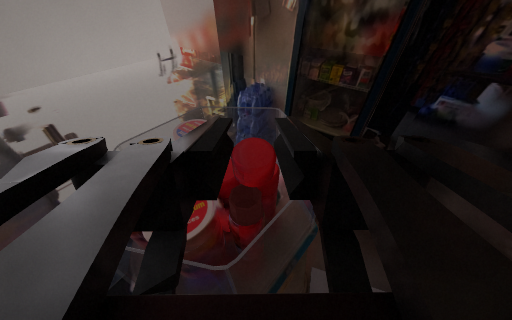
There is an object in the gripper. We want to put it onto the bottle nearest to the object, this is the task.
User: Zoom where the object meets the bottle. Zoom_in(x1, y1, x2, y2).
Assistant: zoom_in(200, 110, 320, 230)
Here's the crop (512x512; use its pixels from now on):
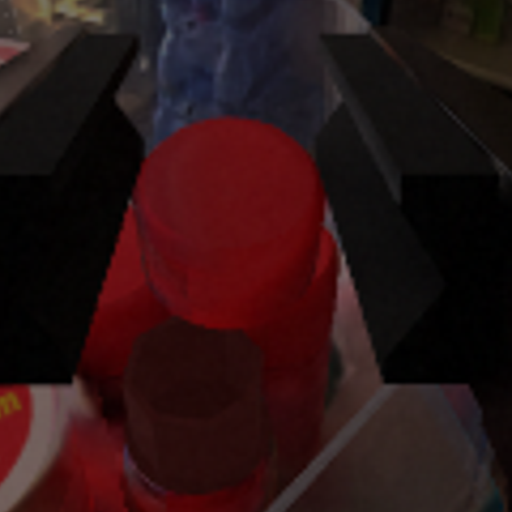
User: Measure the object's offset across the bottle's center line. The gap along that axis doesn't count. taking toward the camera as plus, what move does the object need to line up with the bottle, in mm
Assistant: +13 mm
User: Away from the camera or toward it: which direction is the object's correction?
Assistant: Toward the camera.
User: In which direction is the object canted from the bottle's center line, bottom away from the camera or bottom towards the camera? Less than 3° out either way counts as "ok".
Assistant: Away
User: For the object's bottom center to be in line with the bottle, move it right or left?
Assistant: Left
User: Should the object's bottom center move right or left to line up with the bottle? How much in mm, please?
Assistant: 7 mm left
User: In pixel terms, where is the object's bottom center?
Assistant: [229, 254]
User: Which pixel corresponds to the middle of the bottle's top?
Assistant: [193, 366]
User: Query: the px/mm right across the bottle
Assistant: 6.1
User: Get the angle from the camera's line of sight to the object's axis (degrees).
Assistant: 35
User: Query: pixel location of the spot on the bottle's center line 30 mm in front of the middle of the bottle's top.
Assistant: [182, 238]
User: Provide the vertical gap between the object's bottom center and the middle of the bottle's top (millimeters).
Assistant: 13
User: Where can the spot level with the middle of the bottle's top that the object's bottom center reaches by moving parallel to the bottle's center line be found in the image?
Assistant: [231, 306]
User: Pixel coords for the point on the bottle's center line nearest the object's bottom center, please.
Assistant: [188, 315]
